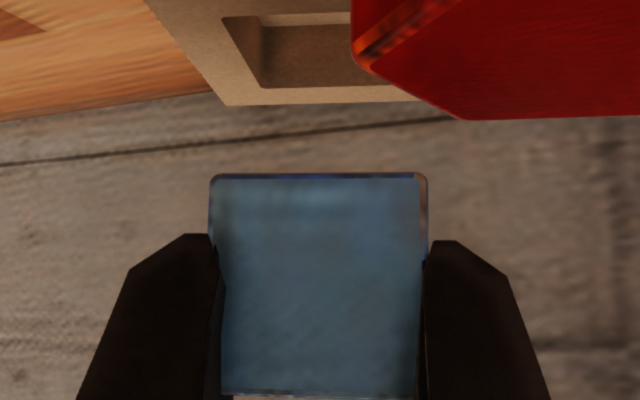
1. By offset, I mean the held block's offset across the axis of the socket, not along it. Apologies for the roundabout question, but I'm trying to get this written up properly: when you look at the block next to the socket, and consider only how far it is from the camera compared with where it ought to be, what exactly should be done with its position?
Move it farther from the camera
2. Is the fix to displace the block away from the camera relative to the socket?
Yes
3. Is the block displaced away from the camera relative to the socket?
No
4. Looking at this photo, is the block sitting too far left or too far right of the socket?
It's sitting too far left.
